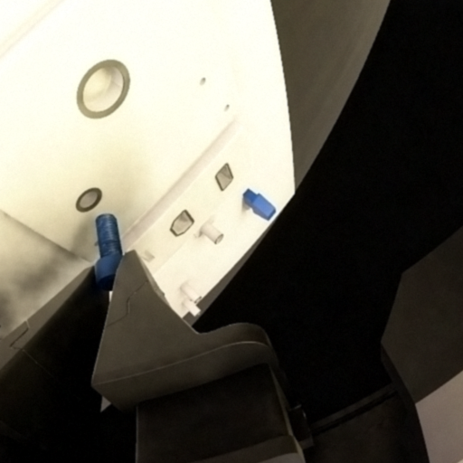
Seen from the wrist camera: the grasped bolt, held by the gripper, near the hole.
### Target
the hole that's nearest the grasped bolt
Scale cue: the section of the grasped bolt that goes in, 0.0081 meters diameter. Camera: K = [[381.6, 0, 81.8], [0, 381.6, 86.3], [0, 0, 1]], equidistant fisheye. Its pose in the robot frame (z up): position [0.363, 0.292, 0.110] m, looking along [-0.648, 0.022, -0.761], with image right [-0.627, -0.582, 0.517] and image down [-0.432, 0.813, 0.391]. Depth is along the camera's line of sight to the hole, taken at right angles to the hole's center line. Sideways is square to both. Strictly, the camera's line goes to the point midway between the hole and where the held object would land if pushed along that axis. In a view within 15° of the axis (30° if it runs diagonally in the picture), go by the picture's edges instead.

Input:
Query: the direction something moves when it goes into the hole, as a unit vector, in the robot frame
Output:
[0.00, 0.00, -1.00]

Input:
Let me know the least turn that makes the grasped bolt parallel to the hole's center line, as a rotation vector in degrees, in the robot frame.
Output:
[21, -17, 0]

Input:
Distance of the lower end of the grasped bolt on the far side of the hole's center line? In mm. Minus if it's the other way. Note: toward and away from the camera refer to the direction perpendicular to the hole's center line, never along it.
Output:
-1

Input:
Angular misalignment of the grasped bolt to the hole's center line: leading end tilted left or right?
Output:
Right

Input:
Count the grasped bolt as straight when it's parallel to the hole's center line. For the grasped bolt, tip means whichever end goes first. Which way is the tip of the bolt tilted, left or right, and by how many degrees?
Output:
Right, 25 degrees

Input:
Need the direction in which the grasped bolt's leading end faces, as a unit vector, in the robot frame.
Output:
[-0.29, -0.36, -0.89]

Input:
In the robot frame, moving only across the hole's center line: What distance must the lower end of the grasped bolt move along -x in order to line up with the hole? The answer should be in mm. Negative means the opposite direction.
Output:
1
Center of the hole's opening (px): (89, 200)
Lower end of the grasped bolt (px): (105, 219)
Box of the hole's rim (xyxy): [79, 191, 98, 208]
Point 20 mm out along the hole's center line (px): (117, 231)
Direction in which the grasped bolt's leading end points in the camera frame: [-0.07, -0.51, 0.86]
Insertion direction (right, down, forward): [-0.52, -0.39, 0.76]

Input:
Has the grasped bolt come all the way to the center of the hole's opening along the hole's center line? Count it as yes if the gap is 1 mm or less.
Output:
No
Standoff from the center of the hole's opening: 13 mm
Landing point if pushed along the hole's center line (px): (87, 200)
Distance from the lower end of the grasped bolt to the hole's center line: 1 mm
